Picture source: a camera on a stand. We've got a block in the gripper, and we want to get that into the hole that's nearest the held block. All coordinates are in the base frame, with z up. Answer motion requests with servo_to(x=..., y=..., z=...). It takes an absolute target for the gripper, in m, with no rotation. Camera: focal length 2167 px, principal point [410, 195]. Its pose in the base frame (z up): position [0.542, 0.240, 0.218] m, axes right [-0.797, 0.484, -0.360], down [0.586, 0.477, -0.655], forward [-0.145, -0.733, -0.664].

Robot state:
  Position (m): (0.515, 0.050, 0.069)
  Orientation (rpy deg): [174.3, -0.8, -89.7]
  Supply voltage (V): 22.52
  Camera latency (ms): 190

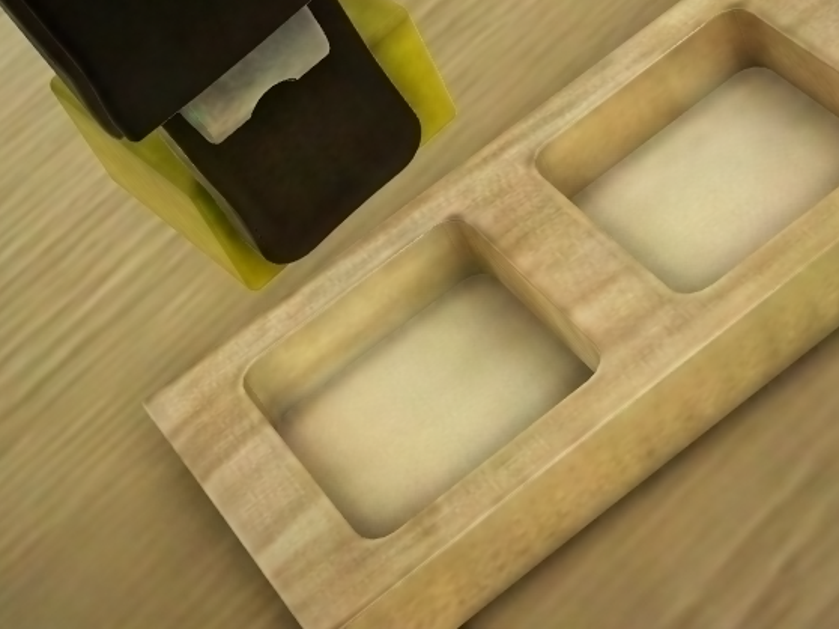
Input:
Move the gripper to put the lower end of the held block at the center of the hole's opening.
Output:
servo_to(x=0.514, y=0.043, z=0.020)
